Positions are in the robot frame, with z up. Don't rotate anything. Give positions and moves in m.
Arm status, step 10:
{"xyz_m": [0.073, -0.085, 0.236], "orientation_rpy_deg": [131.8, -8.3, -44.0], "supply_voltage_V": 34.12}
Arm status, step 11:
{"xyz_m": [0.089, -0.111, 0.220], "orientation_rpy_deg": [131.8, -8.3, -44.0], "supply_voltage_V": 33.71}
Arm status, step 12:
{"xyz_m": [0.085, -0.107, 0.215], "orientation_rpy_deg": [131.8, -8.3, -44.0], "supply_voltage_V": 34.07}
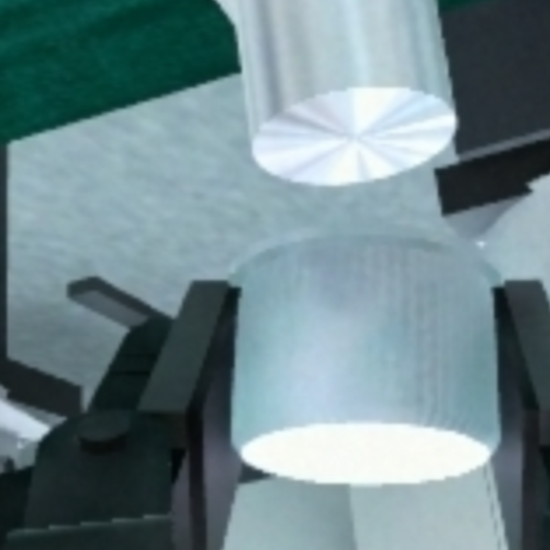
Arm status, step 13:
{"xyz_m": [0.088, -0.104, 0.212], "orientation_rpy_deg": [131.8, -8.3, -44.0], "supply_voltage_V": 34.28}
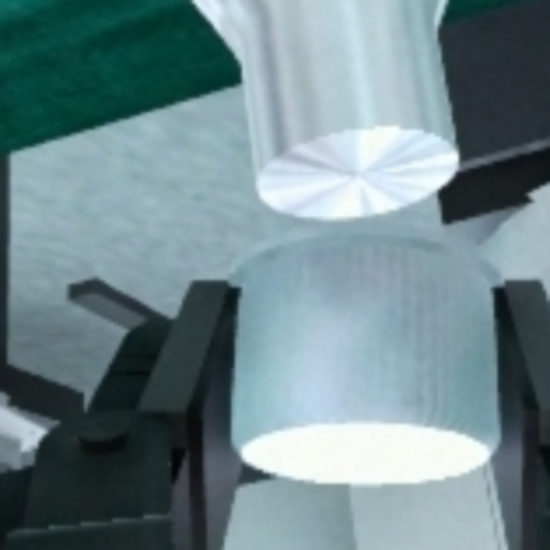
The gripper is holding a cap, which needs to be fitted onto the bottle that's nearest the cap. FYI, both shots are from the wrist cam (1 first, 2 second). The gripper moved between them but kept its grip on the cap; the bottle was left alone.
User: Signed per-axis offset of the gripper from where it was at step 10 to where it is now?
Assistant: [0.015, -0.019, -0.024]

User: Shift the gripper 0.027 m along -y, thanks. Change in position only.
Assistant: [0.000, -0.027, 0.000]
